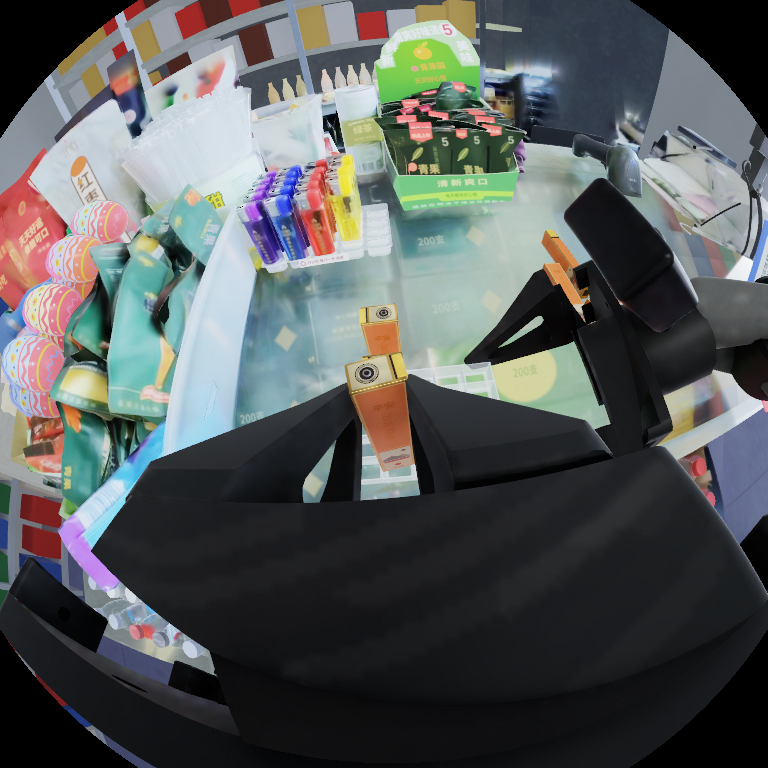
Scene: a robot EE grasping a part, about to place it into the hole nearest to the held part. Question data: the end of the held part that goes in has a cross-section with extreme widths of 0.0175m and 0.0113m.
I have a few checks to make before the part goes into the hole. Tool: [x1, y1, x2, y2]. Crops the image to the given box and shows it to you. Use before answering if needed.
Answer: [360, 400, 460, 500]
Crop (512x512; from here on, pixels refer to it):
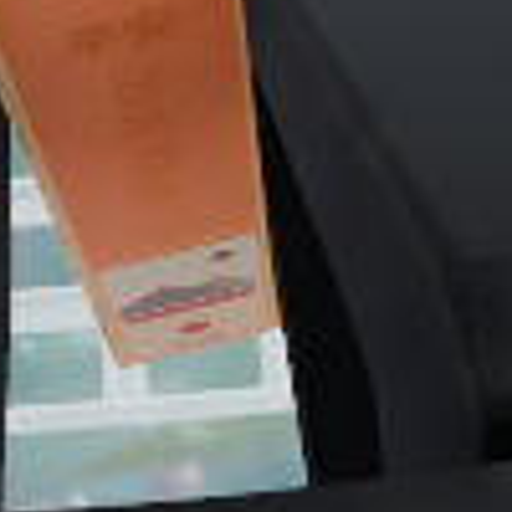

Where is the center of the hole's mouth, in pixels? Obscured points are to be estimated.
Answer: [196, 336]

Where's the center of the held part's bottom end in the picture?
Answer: [188, 300]

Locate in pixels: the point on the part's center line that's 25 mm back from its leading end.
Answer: [165, 211]

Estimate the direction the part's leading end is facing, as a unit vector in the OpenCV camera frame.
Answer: [0.12, 0.53, 0.84]

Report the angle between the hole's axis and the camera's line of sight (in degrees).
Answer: 12

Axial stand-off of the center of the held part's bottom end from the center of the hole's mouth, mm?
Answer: Hard to tell when looking along the axis: about 5 to 25 mm. A look from the side would help.

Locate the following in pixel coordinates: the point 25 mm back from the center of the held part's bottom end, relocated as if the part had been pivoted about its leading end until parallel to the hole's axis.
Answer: [170, 235]

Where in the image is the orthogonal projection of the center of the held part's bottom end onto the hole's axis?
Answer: [185, 296]

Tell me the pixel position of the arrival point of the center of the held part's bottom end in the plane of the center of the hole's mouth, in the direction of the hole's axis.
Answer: [199, 340]

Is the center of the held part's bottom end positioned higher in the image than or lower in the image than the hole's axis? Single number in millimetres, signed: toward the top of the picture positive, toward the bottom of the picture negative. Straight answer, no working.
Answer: -0.5

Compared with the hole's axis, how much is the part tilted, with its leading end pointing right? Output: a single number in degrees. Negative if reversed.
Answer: +1

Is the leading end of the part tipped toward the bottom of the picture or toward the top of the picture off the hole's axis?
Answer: Down

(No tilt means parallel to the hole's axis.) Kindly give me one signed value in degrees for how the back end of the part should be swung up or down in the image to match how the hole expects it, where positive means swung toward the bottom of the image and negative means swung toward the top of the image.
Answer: +5°

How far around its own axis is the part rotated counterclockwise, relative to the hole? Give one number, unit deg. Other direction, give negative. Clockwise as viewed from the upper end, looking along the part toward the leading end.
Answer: +9

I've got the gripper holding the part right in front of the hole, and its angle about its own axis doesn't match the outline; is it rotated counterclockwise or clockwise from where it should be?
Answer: It's rotated 9° counterclockwise from where it should be.

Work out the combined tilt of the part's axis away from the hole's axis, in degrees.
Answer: 5
